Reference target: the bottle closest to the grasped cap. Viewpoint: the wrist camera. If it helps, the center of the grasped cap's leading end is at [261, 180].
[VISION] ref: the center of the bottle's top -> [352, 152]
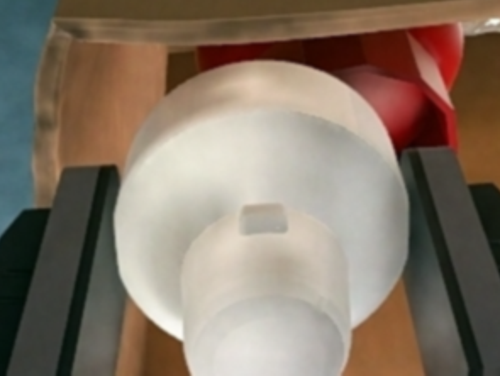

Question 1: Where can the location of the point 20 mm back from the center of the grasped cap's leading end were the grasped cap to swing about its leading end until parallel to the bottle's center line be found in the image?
[270, 289]
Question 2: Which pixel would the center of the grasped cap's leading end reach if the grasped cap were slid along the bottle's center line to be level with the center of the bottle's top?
[259, 152]
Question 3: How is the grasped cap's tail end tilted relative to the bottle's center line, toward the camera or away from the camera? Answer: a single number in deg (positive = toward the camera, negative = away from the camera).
12
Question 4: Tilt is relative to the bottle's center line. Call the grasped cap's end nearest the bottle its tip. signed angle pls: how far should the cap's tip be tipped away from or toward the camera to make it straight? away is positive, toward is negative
-12°
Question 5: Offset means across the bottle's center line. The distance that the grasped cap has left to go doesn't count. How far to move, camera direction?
3.0 mm away from the camera.
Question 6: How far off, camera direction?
3.0 mm too close to the camera.
